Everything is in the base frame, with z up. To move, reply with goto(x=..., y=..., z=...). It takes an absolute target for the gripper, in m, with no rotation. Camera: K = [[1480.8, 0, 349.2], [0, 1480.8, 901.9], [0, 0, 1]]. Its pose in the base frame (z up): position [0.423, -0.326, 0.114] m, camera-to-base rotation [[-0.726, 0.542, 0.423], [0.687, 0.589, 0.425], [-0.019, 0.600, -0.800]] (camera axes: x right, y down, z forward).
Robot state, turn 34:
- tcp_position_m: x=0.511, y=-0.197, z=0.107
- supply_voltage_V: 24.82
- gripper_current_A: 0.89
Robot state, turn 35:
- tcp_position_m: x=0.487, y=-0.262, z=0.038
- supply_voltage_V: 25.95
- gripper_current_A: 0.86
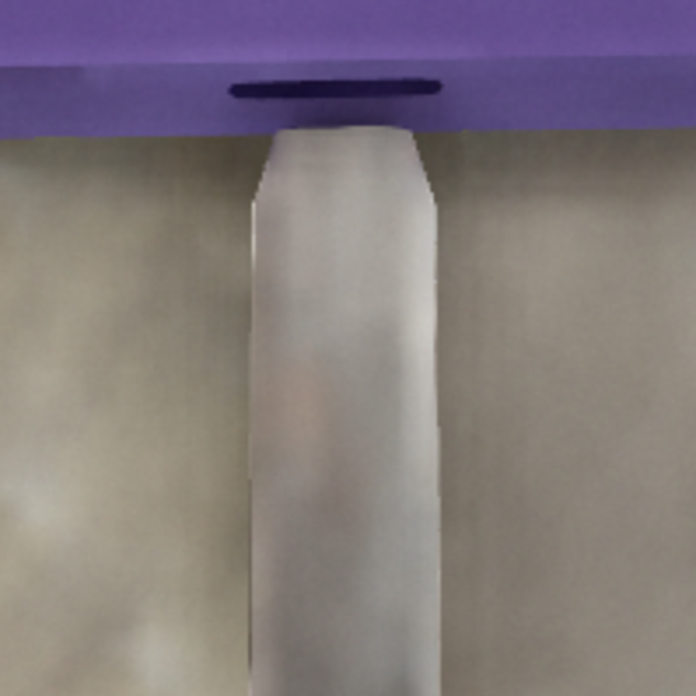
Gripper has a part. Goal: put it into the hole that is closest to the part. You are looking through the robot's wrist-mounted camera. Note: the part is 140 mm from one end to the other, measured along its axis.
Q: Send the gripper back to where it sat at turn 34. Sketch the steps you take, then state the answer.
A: Now at x=0.487, y=-0.262, z=0.038
Move by x=0.024, y=0.065, z=0.069
x: 0.487 + 0.024 = 0.511
y: -0.262 + 0.065 = -0.197
z: 0.038 + 0.069 = 0.107
Final answer: goto(x=0.511, y=-0.197, z=0.107)
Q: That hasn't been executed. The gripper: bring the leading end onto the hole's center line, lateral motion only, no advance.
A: goto(x=0.486, y=-0.264, z=0.041)
